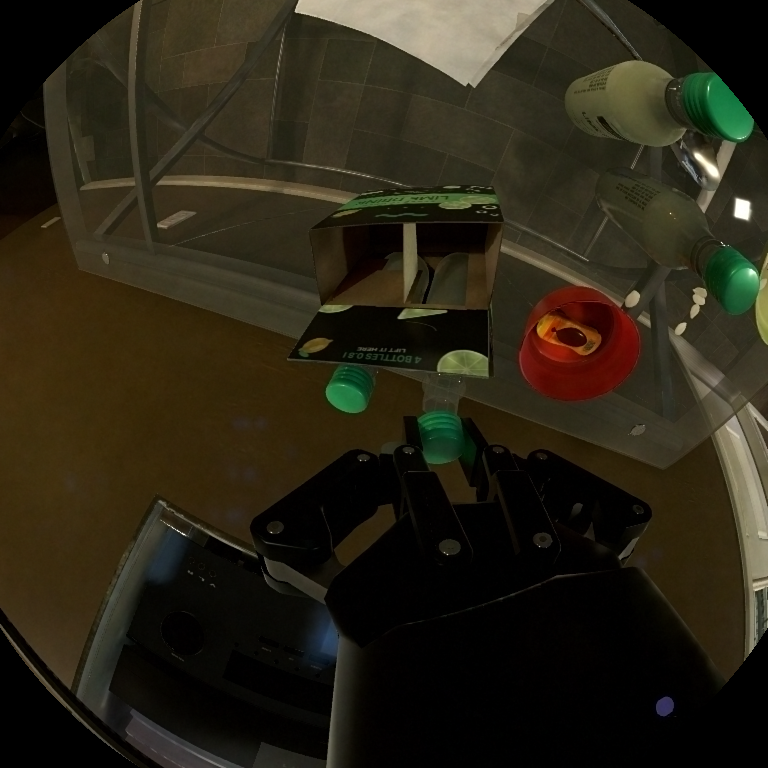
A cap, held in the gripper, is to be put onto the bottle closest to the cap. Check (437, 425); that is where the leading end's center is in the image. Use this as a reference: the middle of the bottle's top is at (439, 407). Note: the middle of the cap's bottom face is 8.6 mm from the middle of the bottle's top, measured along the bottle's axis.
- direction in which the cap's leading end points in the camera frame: [0.01, -0.69, 0.73]
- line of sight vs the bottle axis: 51 deg
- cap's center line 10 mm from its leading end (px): (439, 440)
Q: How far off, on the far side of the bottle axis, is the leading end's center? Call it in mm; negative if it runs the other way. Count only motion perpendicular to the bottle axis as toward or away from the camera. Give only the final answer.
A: +4.6
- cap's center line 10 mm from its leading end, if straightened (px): (434, 440)
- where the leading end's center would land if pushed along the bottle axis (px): (440, 413)
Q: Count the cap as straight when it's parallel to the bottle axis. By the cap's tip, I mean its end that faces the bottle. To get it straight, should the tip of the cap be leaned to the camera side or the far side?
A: Lean it 4° to the camera side.
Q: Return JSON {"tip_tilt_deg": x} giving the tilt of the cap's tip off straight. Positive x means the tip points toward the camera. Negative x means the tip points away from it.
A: {"tip_tilt_deg": -4}
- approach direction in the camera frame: [0.26, -0.71, 0.65]
